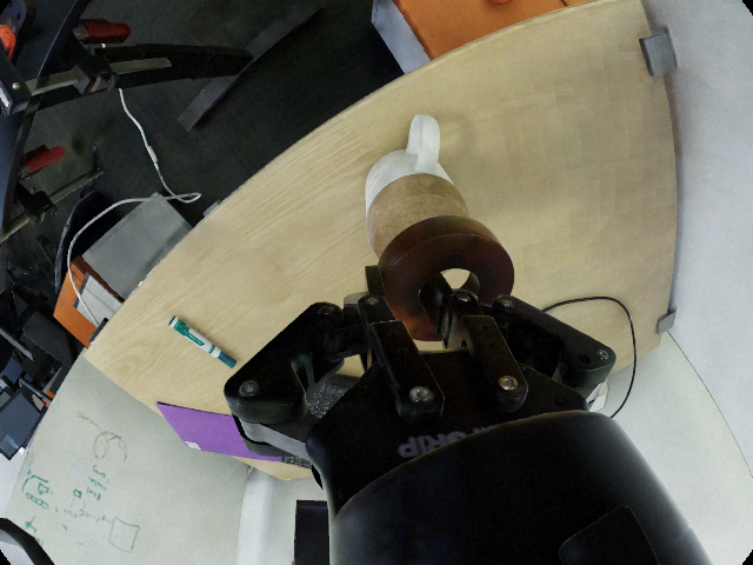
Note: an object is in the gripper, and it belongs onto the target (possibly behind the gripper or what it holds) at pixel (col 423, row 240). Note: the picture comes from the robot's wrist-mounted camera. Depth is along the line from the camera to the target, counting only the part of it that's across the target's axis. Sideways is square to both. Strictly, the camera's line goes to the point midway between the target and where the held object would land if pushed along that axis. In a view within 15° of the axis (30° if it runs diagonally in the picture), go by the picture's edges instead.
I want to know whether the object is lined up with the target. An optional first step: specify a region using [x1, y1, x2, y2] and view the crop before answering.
[230, 80, 540, 390]
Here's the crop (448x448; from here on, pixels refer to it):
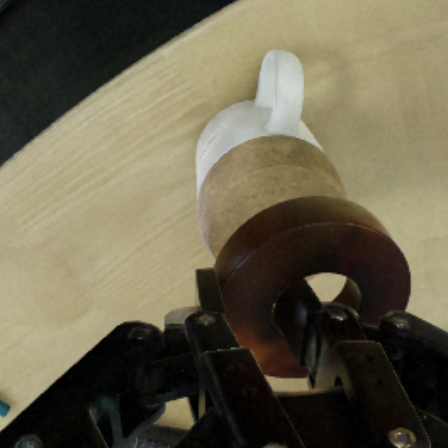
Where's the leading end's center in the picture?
(305, 280)
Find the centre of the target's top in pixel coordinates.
(279, 232)
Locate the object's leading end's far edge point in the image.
(323, 341)
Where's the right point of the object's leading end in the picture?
(392, 249)
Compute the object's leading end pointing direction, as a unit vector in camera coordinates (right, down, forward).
[-0.09, -0.63, 0.77]
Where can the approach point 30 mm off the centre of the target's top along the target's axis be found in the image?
(289, 263)
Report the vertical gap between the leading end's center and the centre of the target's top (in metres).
0.0628
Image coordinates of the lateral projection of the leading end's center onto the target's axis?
(303, 307)
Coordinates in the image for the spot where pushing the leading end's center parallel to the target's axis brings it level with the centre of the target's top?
(280, 208)
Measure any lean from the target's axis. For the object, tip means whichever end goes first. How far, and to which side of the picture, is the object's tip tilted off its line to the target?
2° to the left
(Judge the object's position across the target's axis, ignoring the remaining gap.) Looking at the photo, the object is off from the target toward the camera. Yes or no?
Yes
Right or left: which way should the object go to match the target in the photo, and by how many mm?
Left, 4.2 mm
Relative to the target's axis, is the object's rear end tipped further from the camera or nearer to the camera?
further
